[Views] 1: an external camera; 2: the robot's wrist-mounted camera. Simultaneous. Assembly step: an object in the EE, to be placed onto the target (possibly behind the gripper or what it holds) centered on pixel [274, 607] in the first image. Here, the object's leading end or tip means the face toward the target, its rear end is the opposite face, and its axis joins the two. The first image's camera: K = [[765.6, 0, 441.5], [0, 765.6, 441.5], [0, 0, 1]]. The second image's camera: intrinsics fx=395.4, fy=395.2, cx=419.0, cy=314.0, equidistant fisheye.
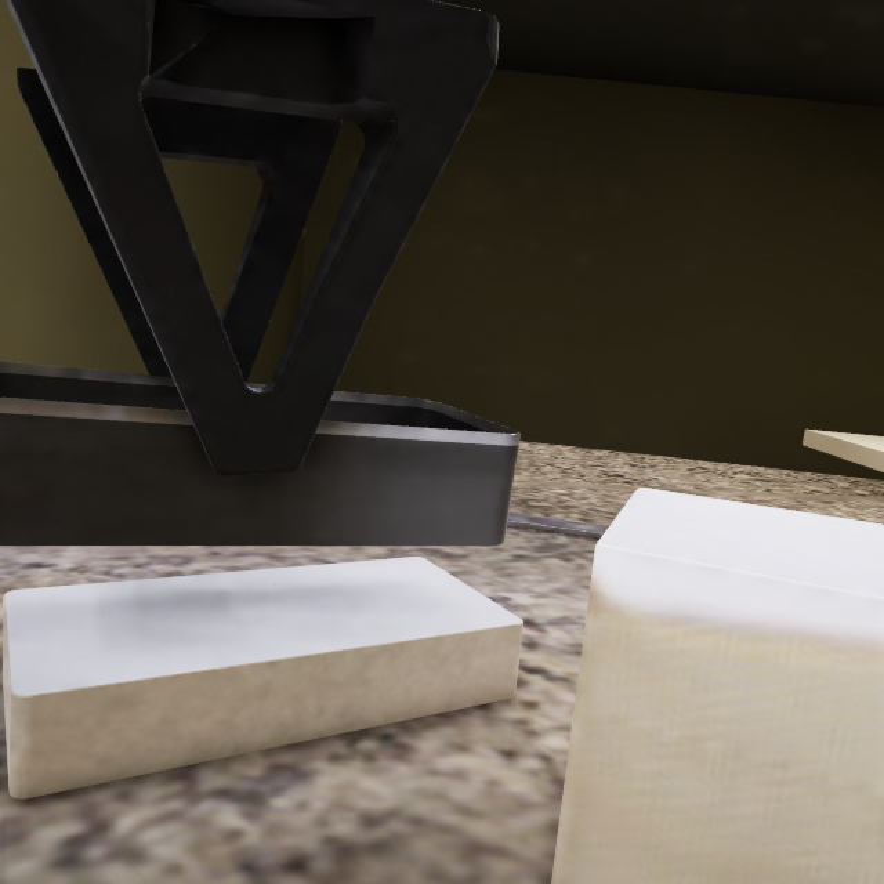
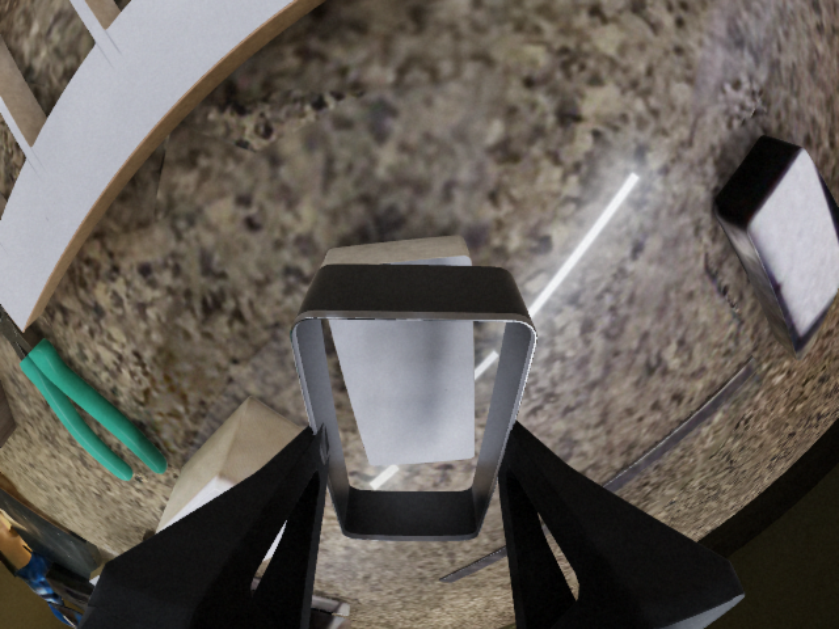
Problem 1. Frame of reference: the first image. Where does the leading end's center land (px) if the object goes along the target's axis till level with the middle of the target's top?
[233, 609]
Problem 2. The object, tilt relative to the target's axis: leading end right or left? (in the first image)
left
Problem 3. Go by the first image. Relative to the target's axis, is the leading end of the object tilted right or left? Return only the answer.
left
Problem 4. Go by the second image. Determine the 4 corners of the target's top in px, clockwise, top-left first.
[314, 269], [473, 253], [475, 458], [368, 466]
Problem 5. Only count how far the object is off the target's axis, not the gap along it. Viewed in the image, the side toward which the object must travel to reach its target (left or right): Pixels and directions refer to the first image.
Right
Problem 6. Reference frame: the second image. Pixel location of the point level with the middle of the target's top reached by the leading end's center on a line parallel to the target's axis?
[411, 366]
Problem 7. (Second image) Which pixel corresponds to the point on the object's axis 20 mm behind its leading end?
[411, 460]
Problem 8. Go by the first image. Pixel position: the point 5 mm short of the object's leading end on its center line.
[241, 484]
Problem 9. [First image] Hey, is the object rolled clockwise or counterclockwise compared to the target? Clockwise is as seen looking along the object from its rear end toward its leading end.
clockwise
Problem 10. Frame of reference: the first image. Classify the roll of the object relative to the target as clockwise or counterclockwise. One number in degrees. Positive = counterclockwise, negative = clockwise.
-7
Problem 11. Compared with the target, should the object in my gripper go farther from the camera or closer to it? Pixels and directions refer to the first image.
It should go farther from the camera.
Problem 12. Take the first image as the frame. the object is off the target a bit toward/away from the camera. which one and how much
toward, 1.3 mm
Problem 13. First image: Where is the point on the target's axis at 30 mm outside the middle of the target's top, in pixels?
[283, 472]
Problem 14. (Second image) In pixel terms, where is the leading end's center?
[411, 410]
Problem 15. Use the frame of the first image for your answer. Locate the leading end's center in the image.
[239, 507]
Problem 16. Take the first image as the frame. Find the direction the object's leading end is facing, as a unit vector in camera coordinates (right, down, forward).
[-0.13, 0.98, 0.15]
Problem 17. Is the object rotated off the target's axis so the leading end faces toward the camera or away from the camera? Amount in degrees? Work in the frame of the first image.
away, 1°
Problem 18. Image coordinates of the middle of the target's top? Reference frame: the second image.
[409, 384]
